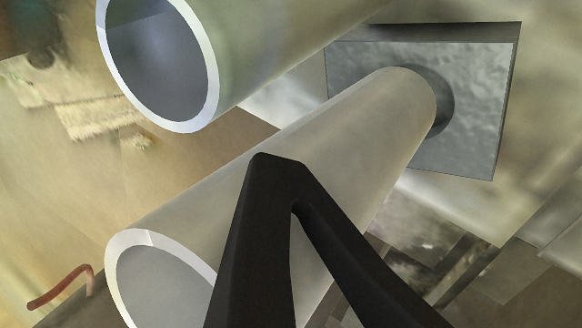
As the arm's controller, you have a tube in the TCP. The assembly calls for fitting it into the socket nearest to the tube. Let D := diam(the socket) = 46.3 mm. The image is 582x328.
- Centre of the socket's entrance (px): (410,103)
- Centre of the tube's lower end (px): (393,108)
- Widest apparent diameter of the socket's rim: 85 px
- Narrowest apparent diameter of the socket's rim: 77 px
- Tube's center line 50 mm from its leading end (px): (362,138)
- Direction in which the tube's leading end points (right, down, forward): [0.49, -0.39, 0.78]
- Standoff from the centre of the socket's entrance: 6.6 mm
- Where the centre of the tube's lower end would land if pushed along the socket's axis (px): (396,103)

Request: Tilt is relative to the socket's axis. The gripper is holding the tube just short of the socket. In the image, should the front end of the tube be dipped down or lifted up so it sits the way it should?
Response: up
